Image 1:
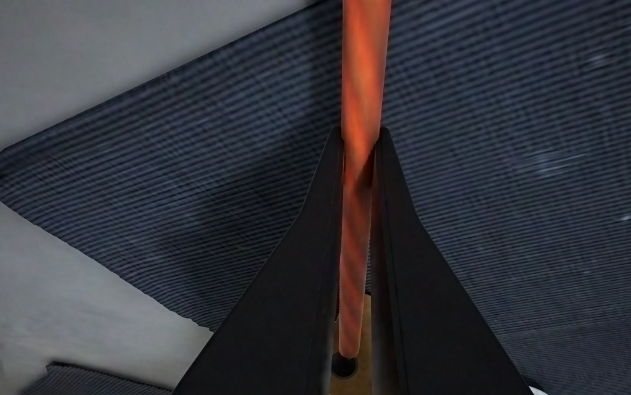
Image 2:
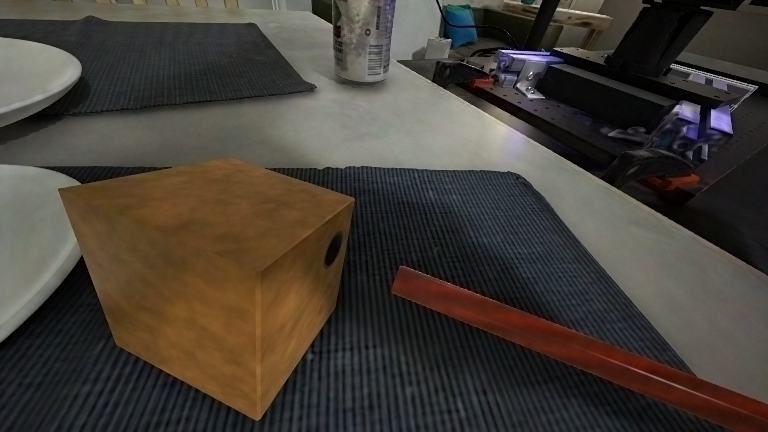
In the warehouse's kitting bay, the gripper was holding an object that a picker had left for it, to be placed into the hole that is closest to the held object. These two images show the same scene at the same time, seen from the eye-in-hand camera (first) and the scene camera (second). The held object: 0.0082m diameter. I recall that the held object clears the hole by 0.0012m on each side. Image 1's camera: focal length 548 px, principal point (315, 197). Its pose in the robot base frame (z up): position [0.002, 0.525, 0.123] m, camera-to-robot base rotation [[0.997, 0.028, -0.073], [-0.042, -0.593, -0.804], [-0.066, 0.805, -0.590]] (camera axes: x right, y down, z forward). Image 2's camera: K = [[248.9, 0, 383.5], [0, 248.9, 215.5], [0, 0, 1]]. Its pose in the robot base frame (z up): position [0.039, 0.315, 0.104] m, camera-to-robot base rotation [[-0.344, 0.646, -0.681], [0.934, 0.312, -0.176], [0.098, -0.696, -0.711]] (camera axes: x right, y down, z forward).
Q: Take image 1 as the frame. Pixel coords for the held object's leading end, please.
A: (349, 348)

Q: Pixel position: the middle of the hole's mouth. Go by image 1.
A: (343, 364)

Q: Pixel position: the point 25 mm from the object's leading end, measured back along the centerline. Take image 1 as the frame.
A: (350, 323)

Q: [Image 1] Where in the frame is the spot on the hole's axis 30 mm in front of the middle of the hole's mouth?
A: (343, 338)

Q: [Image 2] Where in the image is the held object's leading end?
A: (395, 278)

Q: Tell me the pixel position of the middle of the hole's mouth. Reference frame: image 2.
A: (333, 249)

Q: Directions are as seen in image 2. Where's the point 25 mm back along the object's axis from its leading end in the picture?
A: (482, 312)

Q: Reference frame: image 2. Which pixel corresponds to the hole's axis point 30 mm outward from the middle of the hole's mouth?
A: (426, 284)

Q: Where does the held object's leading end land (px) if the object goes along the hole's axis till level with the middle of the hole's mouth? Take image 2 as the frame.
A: (330, 253)

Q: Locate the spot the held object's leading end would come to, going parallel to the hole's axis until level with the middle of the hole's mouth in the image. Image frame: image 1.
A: (348, 366)

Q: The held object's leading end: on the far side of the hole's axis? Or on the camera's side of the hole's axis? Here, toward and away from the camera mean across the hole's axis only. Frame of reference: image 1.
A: Camera's side

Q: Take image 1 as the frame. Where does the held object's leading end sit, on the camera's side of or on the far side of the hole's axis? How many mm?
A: 0.9 mm to the camera's side

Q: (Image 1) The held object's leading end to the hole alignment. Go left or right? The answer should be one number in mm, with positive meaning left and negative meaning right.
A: 2.2

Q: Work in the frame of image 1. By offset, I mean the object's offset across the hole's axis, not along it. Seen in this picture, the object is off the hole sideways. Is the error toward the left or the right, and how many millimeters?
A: Toward the right, 2.2 mm

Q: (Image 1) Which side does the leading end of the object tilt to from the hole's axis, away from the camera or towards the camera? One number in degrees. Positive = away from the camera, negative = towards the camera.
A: 0
